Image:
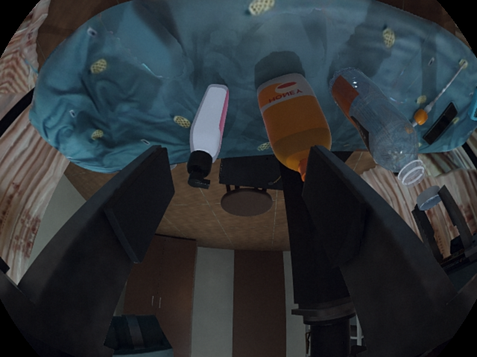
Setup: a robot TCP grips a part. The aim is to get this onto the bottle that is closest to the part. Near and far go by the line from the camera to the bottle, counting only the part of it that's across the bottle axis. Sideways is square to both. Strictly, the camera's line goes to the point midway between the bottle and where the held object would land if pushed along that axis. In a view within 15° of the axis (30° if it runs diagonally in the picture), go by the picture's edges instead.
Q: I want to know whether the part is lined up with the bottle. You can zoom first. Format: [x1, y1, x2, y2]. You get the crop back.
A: [370, 130, 470, 230]
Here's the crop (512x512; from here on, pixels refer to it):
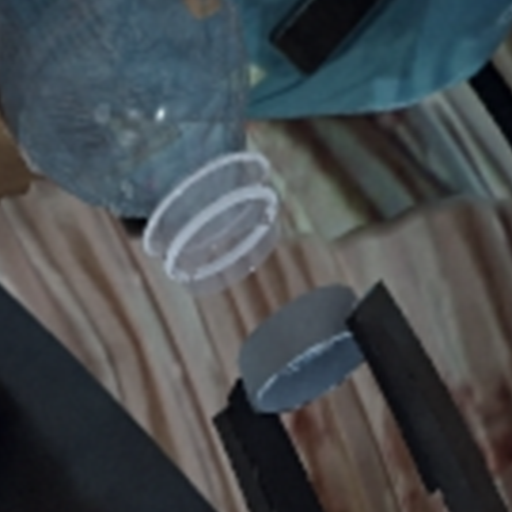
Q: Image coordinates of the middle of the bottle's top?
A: (234, 259)
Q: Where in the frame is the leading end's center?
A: (295, 327)
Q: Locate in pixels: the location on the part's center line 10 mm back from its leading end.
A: (311, 367)
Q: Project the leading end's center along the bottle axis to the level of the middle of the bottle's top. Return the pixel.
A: (253, 241)
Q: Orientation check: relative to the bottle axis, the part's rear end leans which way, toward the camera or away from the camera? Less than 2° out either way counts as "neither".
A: toward
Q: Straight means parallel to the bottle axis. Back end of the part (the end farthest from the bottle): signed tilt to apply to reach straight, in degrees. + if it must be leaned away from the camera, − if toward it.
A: 5°
